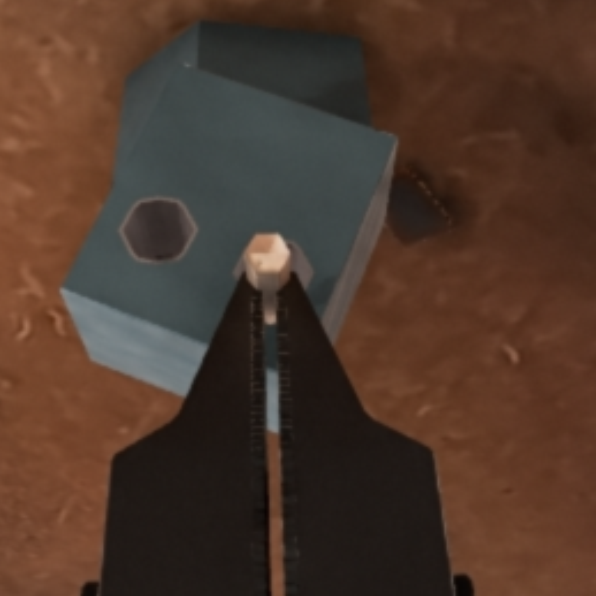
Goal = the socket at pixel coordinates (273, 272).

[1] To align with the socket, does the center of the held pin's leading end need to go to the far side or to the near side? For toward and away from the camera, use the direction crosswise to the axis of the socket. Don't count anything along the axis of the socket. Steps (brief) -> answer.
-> Leading end at [270, 314], socket at [273, 272]
Gap along the axis ≈ 4.6 mm
Pushed straight in, it lands at [271, 328]
Its miss has a component of 55.9 px to the near side
Scale that way ≈ 7.29 px/mm
Offset = 55.9 / 7.29 = 7.7 mm
Answer: far side

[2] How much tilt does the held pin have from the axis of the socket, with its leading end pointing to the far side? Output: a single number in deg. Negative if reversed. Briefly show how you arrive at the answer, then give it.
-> Leading end at [270, 314]
20 mm back along its center line: [268, 275]
If it were straight, that would be at [268, 245]
The difference has a component of 28.2 px to the near side
At about 8.57 px/mm, that's 28.2 / 8.57 = 3.3 mm
Its tail end leans asin(3.3 / 20) = 9° that way, so its leading end points to the far side
Answer: 9
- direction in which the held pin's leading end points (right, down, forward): [-0.02, 0.22, 0.97]
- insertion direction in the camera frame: [-0.01, 0.38, 0.92]
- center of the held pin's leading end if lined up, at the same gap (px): [273, 257]
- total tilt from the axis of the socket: 9°
